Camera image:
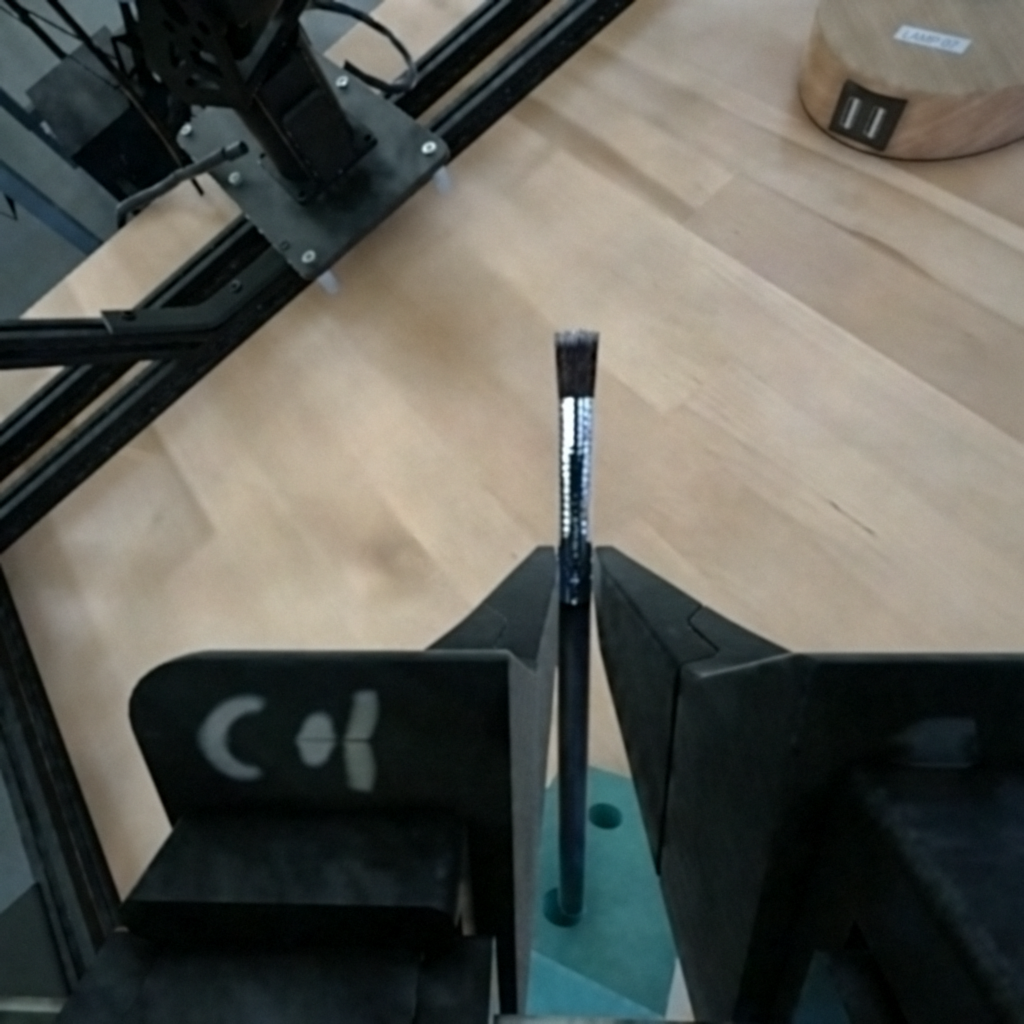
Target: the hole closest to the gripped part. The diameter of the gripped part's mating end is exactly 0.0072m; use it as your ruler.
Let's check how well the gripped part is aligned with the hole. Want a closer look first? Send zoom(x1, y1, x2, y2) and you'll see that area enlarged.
zoom(480, 780, 700, 1000)
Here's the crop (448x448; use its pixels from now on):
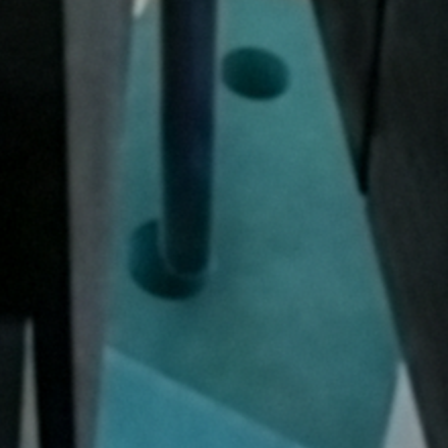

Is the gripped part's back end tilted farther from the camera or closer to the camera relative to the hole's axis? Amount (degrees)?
closer, 4°

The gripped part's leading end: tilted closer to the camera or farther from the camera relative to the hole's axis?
farther

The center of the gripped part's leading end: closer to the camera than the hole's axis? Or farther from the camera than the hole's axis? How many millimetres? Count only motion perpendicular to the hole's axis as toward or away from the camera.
closer, 1.9 mm

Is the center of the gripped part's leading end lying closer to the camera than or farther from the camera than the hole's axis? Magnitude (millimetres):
closer, 1.9 mm

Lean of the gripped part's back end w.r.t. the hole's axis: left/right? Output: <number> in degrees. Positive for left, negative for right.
0

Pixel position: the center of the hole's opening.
[169, 257]

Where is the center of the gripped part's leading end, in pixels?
[186, 259]

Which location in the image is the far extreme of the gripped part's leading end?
[186, 234]

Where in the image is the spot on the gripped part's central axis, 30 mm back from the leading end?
[188, 51]

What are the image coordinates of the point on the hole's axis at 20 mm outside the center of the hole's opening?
[170, 115]

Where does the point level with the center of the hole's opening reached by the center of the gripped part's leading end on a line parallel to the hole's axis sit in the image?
[186, 272]
